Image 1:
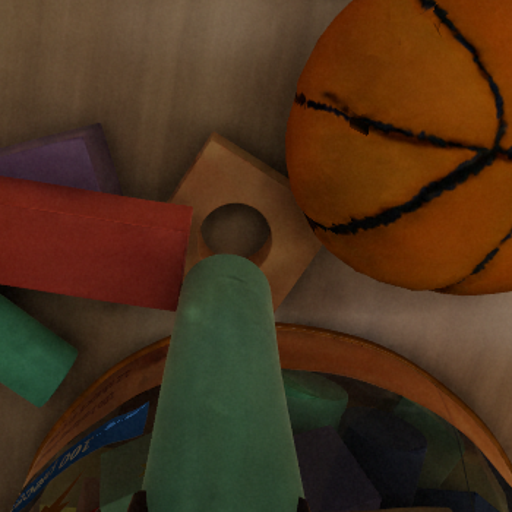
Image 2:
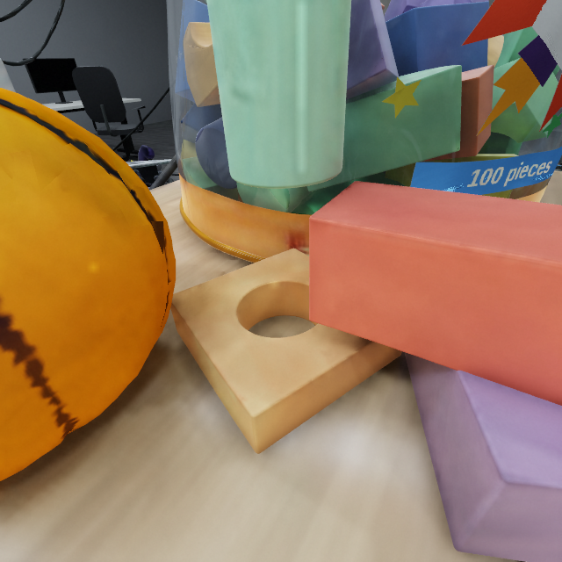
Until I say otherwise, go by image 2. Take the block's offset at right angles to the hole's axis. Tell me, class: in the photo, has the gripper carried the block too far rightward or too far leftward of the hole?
It has carried it too far rightward.
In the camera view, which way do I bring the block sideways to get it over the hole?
To the left
